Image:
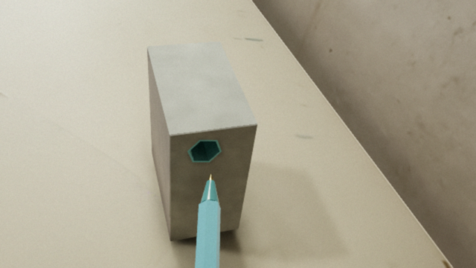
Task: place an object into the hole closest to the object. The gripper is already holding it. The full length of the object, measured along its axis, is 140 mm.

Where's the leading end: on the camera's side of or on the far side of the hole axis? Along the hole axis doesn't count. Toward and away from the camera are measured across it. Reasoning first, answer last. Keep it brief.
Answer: Leading end at (210, 174), hole at (204, 151)
Gap along the axis ≈ 16.5 mm
Pushed straight in, it lands at (201, 143)
Its miss has a component of 8.3 px towards the camera
Scale that way ≈ 1.66 px/mm
Offset = 8.3 / 1.66 = 5.0 mm
Final answer: camera's side

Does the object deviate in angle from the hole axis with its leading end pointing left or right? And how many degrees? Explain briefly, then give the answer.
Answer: Leading end at (210, 174)
30 mm back along its center line: (208, 247)
If it were straight, that would be at (232, 242)
The difference has a component of 24.8 px left
At about 3.04 px/mm, that's 24.8 / 3.04 = 8.2 mm
Its back end leans asin(8.2 / 30) = 16° that way, so its leading end points right
Final answer: 16° right

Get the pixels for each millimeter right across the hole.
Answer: 2.5

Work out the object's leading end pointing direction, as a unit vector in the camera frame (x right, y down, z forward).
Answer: [-0.01, -0.74, 0.68]
